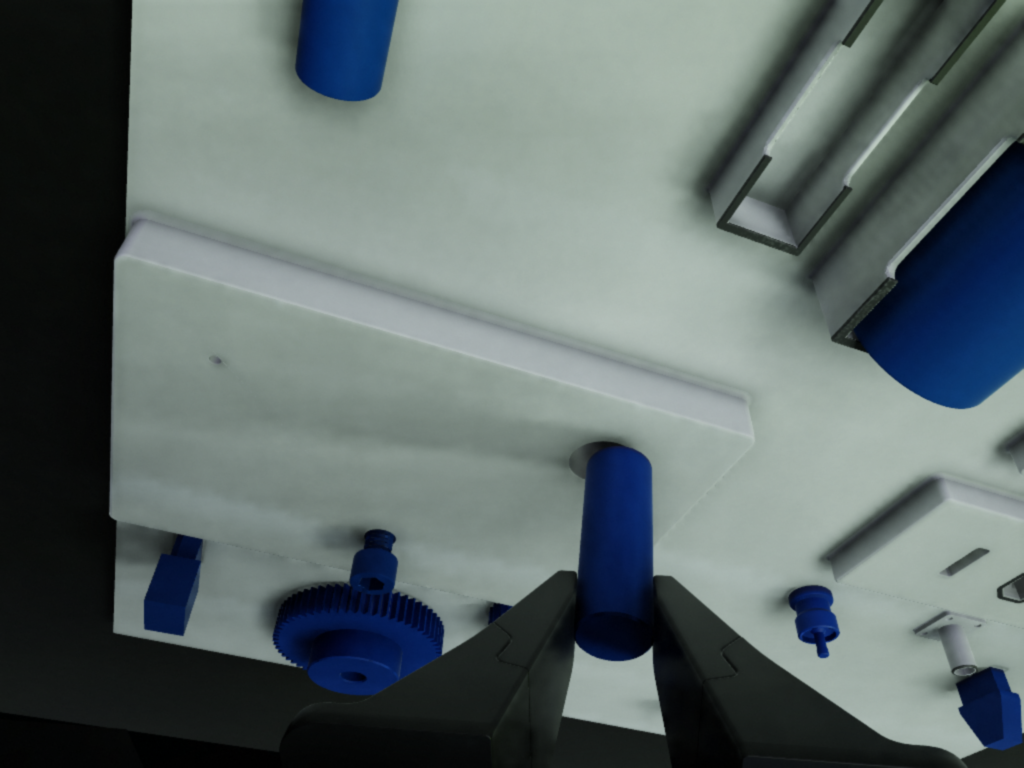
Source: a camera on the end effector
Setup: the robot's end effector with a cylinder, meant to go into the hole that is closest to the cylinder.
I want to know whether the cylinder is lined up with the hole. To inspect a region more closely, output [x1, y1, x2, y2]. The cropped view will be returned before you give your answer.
[410, 360, 770, 720]
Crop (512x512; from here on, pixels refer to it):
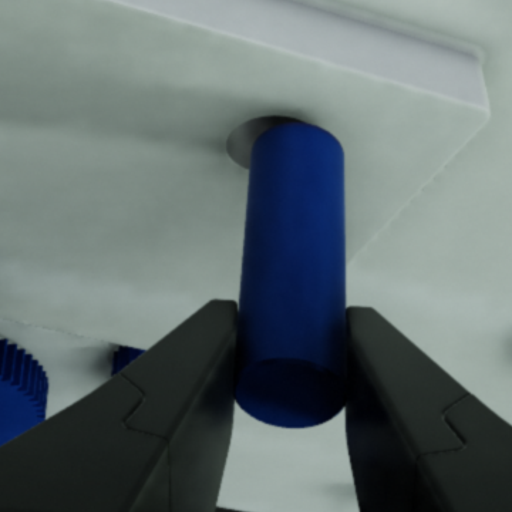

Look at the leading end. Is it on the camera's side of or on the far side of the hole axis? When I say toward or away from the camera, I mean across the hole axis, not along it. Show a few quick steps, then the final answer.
Leading end at (297, 155), hole at (273, 146)
Gap along the axis ≈ 4.6 mm
Pushed straight in, it lands at (296, 134)
Its miss has a component of 11.1 px towards the camera
Scale that way ≈ 3.45 px/mm
Offset = 11.1 / 3.45 = 3.2 mm
=> Camera's side

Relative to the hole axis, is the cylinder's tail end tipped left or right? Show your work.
Leading end at (297, 155)
30 mm back along its center line: (292, 290)
If it were straight, that would be at (307, 309)
The difference has a component of 13.3 px left
At about 6.51 px/mm, that's 13.3 / 6.51 = 2.0 mm
Its tail end leans asin(2.0 / 30) = 4° that way, so its leading end points right
=> Left

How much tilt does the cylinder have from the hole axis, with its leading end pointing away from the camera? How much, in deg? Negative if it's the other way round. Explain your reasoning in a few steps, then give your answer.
Leading end at (297, 155)
30 mm back along its center line: (292, 290)
If it were straight, that would be at (307, 309)
The difference has a component of 17.0 px towards the camera
At about 3.31 px/mm, that's 17.0 / 3.31 = 5.1 mm
Its tail end leans asin(5.1 / 30) = 10° that way, so its leading end points away from the camera
=> 10

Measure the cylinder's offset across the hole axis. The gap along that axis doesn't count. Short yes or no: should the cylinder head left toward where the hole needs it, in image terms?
Yes

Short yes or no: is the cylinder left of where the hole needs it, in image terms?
No
